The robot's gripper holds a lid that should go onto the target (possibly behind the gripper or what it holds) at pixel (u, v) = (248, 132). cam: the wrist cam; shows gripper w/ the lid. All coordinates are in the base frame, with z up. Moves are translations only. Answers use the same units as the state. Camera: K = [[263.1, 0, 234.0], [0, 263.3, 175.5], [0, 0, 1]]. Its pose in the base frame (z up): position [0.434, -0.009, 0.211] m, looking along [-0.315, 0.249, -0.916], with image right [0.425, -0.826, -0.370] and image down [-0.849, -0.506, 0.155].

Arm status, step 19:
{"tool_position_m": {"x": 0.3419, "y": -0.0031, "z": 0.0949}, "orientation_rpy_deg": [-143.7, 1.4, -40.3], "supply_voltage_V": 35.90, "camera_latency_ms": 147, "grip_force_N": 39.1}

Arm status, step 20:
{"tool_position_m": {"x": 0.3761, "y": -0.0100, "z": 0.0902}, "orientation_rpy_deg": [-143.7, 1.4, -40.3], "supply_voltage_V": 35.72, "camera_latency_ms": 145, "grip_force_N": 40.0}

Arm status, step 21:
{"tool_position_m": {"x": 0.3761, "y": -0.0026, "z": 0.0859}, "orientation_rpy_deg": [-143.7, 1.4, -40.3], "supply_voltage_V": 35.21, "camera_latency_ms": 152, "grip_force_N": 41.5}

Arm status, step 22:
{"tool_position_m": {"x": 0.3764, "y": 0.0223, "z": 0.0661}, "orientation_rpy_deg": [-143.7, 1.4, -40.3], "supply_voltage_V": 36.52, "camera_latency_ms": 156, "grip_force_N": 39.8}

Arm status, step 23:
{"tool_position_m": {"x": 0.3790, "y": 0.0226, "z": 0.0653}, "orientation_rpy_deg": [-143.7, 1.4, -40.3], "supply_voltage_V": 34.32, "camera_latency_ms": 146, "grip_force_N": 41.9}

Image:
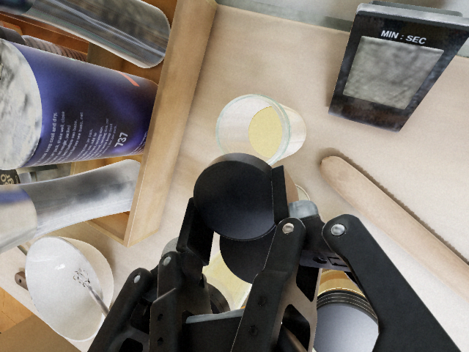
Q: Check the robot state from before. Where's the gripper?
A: {"x": 0.3790, "y": 0.0226, "z": 0.0653}
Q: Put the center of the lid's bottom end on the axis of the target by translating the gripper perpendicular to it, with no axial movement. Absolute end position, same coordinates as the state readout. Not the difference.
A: {"x": 0.4101, "y": 0.0390, "z": 0.0653}
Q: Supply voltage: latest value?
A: 34.32 V
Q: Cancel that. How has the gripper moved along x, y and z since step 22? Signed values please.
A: {"x": 0.0026, "y": 0.0003, "z": -0.0008}
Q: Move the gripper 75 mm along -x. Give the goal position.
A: {"x": 0.3040, "y": 0.0226, "z": 0.0653}
